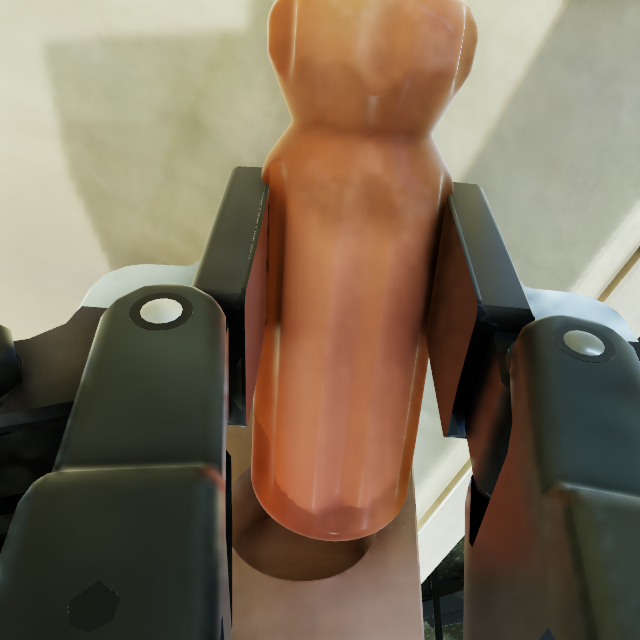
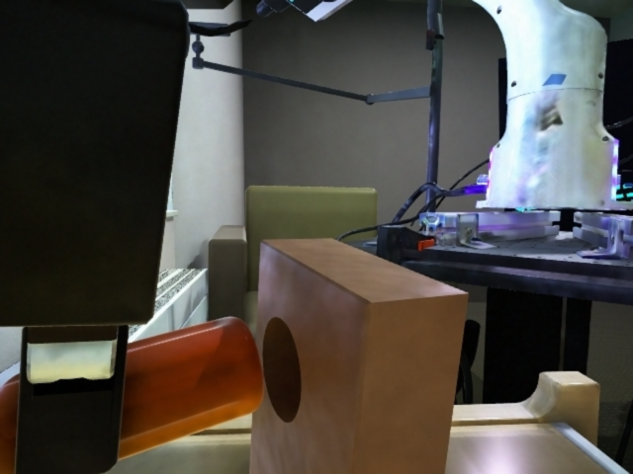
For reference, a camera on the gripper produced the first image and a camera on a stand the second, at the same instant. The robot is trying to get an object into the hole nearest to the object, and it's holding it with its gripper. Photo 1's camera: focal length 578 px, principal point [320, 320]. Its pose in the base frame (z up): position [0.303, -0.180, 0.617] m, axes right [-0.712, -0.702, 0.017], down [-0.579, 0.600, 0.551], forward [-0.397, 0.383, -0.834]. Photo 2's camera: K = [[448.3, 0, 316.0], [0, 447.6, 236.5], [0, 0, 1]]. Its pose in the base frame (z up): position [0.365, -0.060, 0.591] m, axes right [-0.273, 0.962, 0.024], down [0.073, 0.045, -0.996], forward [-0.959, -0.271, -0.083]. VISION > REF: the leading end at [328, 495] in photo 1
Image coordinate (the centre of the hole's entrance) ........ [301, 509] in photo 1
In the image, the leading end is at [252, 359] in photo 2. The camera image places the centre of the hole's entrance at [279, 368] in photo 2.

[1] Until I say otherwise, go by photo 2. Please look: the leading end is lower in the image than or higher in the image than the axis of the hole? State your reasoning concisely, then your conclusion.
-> Leading end at [252, 359], hole at [279, 368]
Gap along the axis ≈ 7.2 mm
Pushed straight in, it lands at [274, 356]
Its miss has a component of 12.8 px up in the image
Scale that way ≈ 3.22 px/mm
Offset = 12.8 / 3.22 = 4.0 mm
Answer: higher

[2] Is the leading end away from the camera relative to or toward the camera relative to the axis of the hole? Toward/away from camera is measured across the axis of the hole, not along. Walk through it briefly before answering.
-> Photo 2: leading end at [252, 359], hole at [279, 368]
Photo 1: leading end at [328, 495], hole at [301, 509]
Let g be the gap along the axis, d the offset away from photo 2's camera, and s the offset downward in photo 2
s ≈ -4.0 mm
In photo 2 it looks 8.1 mm out along the axis: 0.94 g + 0.35 d + 0.01 s = 8.1
In photo 1 it looks 5.2 mm across the axis (right is positive): 0.92 d - 0.39 s = 5.2
Solving: g = 7.2 mm, d = 4.0 mm
Answer: away

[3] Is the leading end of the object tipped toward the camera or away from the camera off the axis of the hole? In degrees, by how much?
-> toward, 6°

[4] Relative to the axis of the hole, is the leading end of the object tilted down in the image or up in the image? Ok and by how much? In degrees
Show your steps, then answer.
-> Leading end at [252, 359]
30 mm back along its center line: [154, 388]
If it were straight, that would be at [153, 373]
The difference has a component of 15.1 px down in the image
At about 3.58 px/mm, that's 15.1 / 3.58 = 4.2 mm
Its rear end leans asin(4.2 / 30) = 8° that way, so its leading end points up in the image
Answer: up, 8°
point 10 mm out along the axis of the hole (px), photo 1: [302, 476]
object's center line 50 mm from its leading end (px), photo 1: [352, 252]
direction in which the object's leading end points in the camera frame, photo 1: [-0.07, 0.91, 0.40]
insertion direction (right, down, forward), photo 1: [-0.04, 0.83, 0.55]
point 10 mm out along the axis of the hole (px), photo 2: [249, 373]
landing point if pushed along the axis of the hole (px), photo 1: [326, 518]

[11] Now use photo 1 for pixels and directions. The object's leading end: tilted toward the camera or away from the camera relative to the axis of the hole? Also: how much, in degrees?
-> toward, 10°
